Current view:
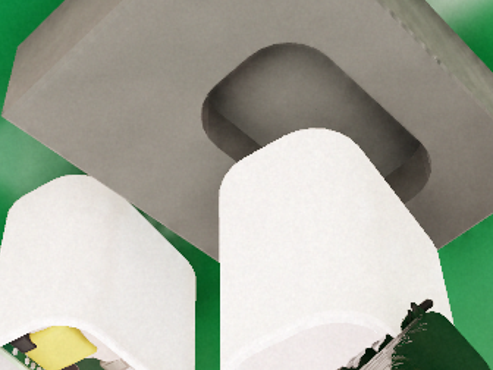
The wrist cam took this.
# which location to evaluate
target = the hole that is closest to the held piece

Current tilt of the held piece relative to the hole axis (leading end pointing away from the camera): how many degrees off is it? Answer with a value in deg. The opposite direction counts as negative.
0.0
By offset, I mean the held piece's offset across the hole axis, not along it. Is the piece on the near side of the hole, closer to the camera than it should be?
No
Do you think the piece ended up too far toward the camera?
No
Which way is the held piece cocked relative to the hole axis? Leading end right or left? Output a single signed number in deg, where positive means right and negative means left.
0.2
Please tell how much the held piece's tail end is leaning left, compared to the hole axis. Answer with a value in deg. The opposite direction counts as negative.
0.2
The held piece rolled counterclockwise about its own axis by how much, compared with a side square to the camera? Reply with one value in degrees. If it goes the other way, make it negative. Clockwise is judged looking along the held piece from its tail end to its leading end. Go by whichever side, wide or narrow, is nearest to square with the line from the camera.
26.4
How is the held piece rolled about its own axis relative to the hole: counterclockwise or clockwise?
Clockwise
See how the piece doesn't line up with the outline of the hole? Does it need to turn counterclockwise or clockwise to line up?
counterclockwise
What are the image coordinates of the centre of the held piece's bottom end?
(333, 226)
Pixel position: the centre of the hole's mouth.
(320, 145)
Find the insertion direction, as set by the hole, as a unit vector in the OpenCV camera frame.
[-0.11, -0.72, 0.69]
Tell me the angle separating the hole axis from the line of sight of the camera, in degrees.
38.0°
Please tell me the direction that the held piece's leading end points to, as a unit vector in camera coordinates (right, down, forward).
[-0.11, -0.72, 0.69]
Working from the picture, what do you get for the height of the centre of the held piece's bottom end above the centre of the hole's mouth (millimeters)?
15.7 mm
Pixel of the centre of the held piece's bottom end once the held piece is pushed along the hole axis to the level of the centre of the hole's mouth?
(326, 170)
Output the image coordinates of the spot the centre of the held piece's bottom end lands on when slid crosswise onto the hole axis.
(327, 200)
